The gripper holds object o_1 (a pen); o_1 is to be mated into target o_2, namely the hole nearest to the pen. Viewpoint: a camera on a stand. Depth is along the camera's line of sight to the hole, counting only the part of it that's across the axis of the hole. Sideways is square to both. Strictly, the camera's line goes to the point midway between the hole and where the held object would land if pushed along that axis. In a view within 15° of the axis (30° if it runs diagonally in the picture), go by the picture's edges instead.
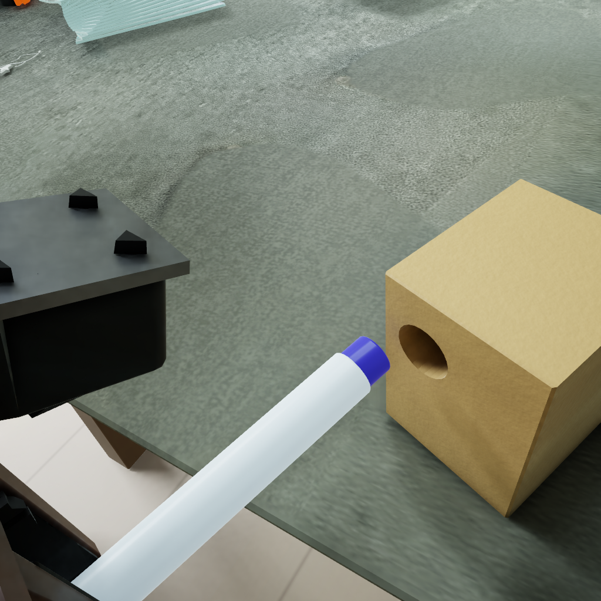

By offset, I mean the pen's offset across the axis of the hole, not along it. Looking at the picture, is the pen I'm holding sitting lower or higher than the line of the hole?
higher
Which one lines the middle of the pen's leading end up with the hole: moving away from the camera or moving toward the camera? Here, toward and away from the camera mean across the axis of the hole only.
Toward
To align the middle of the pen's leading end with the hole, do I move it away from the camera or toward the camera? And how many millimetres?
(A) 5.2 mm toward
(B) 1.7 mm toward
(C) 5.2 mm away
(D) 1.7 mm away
A
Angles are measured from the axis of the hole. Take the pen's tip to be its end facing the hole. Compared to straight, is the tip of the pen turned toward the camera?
Yes
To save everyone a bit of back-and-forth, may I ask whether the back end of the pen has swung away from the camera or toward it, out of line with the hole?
Away
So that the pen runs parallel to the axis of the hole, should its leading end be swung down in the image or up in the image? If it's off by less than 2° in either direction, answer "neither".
Down
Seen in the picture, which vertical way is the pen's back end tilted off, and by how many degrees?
Down, 4°
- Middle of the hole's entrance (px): (422, 352)
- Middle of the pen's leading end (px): (375, 352)
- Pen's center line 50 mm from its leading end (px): (222, 488)
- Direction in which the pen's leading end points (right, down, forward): [0.74, -0.60, 0.30]
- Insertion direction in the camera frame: [0.77, -0.51, 0.37]
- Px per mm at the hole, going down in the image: 4.1
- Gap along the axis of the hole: 7.8 mm
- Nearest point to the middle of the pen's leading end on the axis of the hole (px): (400, 369)
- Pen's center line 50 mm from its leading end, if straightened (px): (213, 474)
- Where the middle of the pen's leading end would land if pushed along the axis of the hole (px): (396, 335)
